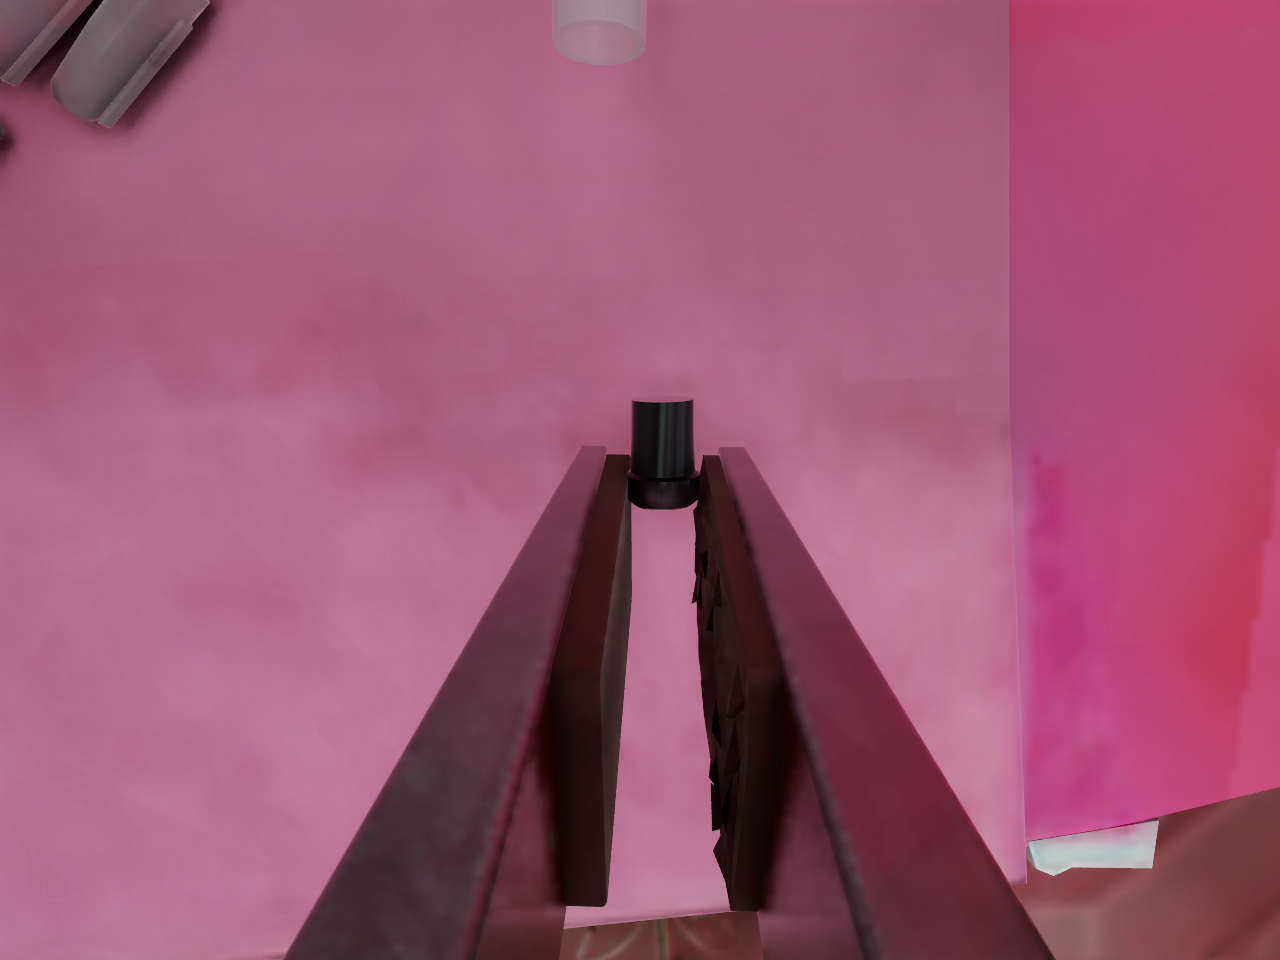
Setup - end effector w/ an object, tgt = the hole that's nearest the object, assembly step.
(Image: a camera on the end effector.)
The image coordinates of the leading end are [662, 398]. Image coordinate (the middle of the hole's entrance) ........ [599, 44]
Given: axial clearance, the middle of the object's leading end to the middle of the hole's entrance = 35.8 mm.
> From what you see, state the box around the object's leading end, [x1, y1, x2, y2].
[630, 395, 694, 402]
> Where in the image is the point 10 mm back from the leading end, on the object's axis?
[662, 485]
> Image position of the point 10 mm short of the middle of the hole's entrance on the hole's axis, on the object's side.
[598, 151]
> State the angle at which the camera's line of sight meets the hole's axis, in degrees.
67 degrees
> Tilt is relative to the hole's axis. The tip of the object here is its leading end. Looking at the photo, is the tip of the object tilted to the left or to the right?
To the left.
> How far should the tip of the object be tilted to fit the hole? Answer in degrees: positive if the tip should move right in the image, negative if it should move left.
+2°
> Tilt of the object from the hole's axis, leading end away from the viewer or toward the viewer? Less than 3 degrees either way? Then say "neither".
neither
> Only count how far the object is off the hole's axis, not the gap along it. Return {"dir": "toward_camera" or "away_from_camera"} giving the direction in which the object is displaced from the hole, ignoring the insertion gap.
{"dir": "toward_camera"}
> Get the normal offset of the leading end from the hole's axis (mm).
7.8 mm
